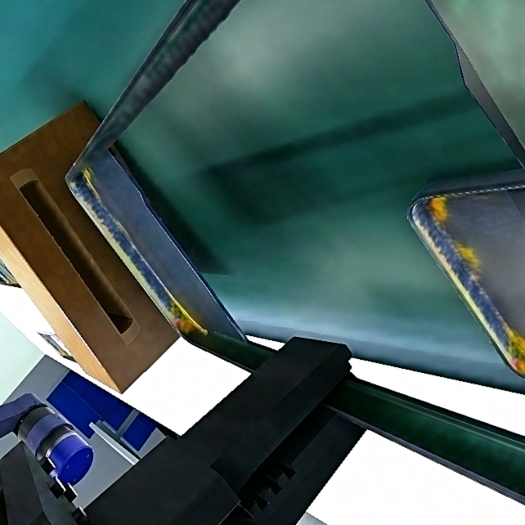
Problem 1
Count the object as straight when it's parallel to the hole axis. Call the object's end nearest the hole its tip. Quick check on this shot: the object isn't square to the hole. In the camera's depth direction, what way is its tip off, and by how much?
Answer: Away from the camera, 13°

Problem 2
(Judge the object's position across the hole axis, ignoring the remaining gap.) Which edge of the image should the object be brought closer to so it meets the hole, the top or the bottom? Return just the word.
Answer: bottom

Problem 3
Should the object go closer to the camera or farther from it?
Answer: Closer
